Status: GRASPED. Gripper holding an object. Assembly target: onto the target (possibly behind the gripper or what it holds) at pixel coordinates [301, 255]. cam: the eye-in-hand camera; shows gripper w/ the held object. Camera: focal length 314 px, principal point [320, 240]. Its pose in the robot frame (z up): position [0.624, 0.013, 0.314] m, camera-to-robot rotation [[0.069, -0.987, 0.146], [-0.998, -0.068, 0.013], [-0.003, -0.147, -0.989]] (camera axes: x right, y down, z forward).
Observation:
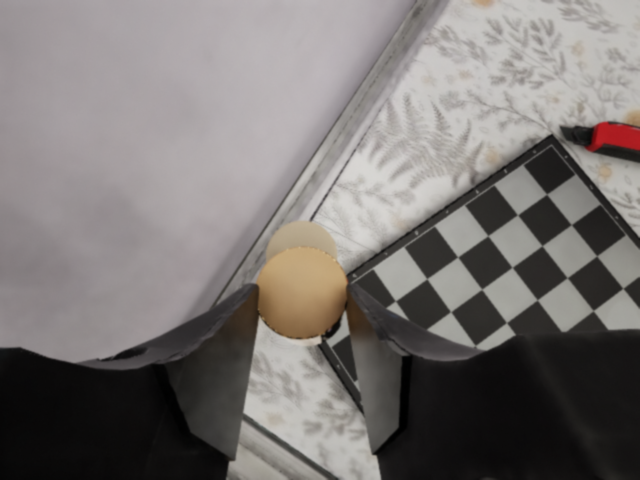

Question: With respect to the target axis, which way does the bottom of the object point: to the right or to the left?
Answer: right
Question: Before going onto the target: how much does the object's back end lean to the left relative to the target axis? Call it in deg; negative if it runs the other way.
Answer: 2
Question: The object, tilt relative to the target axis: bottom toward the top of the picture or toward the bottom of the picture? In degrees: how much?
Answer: down, 14°
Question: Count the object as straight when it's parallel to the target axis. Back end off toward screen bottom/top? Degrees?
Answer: Toward screen top, 14°
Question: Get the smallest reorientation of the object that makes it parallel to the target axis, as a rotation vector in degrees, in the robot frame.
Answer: [3, -14, 0]
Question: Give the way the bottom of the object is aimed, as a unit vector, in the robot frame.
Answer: [-0.24, -0.05, -0.97]
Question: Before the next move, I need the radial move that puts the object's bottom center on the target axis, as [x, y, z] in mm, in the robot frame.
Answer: [28.5, 6.1, 0.0]
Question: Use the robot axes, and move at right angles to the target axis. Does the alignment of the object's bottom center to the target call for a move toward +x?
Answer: yes
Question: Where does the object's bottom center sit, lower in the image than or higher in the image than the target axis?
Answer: lower
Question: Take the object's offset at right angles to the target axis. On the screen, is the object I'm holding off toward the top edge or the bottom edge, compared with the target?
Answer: bottom
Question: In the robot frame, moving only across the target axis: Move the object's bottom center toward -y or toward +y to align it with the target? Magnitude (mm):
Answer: +y, 6.1 mm
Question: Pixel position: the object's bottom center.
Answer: [307, 305]
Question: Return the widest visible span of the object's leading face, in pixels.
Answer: 78 px
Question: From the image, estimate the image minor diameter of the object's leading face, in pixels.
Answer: 76 px
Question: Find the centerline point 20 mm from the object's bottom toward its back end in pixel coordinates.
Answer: [304, 297]
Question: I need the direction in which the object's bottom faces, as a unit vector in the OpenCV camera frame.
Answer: [0.04, 0.39, 0.92]
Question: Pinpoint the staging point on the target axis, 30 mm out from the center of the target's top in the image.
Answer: [297, 249]
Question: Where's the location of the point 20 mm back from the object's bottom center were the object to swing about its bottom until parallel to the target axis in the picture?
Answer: [305, 308]
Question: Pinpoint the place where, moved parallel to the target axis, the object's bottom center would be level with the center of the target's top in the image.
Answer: [308, 304]
